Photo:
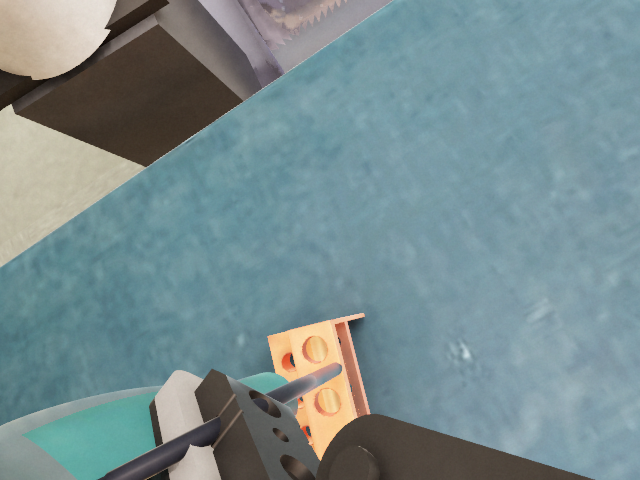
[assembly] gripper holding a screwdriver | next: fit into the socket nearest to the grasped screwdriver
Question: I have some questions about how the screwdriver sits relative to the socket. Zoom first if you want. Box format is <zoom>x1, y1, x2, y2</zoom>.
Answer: <zoom>280, 280, 440, 440</zoom>
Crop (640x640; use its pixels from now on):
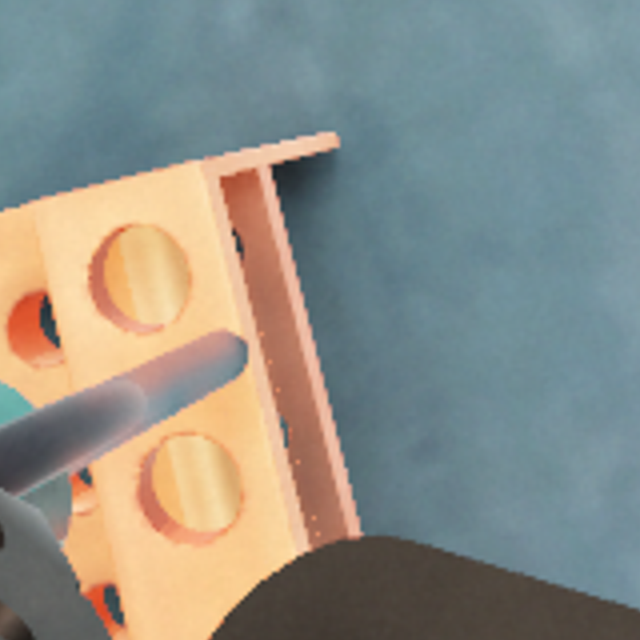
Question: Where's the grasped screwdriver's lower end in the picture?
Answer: (240, 346)
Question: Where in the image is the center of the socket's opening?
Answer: (138, 279)
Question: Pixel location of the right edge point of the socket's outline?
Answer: (189, 280)
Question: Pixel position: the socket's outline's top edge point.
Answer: (138, 226)
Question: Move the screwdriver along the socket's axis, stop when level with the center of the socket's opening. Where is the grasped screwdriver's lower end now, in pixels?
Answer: (256, 337)
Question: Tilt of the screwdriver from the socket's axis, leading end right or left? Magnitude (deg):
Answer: Right, 1°
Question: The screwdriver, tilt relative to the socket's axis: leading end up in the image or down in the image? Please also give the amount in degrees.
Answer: Down, 1°
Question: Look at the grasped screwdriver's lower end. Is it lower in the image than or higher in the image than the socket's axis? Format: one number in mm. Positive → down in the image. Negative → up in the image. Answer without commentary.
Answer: 6.4
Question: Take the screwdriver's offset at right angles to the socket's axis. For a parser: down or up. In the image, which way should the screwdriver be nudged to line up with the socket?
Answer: up
